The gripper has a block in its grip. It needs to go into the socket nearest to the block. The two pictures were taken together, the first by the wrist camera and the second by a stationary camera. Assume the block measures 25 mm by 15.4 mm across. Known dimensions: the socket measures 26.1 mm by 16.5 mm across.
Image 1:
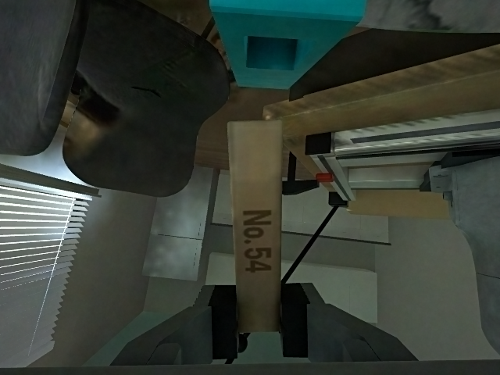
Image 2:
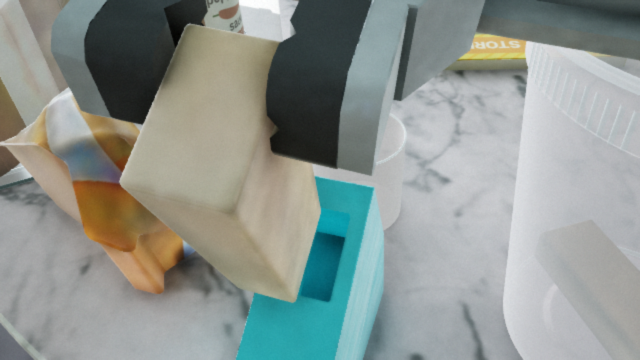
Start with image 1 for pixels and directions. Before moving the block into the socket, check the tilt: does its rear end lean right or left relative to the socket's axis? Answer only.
right

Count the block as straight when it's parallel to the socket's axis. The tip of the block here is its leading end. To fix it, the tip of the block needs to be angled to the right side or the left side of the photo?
It needs to be angled to the right side.

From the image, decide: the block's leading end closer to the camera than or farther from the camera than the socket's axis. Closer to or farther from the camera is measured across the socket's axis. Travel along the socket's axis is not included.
farther

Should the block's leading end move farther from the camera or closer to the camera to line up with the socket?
closer

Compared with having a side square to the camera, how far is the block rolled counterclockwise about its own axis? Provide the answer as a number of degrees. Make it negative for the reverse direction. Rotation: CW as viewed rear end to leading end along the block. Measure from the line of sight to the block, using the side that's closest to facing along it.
-2

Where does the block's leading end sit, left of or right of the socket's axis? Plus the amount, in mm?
4.7 mm left

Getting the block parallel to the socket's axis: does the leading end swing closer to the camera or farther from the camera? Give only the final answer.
closer

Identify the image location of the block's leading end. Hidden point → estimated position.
(253, 123)

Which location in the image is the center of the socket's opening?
(274, 57)

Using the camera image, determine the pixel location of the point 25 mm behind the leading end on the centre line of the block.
(255, 195)

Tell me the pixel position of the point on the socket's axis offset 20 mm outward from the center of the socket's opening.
(268, 130)

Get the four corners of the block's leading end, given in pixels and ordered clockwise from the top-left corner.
(226, 121), (283, 119), (272, 124), (233, 125)

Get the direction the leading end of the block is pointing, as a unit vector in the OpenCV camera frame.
[-0.03, -0.97, -0.25]

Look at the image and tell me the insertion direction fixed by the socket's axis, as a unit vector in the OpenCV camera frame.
[0.06, -0.95, -0.31]

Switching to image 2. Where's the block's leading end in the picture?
(280, 248)

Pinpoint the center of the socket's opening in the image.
(313, 251)

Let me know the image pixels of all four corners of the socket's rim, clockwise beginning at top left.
(297, 203), (351, 213), (329, 302), (274, 289)

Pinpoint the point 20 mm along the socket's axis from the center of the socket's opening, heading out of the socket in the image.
(299, 234)

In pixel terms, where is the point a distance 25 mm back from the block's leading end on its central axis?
(265, 219)

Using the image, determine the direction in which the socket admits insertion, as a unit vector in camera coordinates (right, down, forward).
[0.16, 0.33, 0.93]

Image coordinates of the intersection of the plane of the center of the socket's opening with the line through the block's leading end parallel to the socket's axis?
(294, 261)

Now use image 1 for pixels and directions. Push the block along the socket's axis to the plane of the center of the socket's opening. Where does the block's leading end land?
(257, 60)

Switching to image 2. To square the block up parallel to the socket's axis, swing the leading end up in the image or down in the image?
up

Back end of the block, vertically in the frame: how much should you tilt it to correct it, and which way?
2°, down
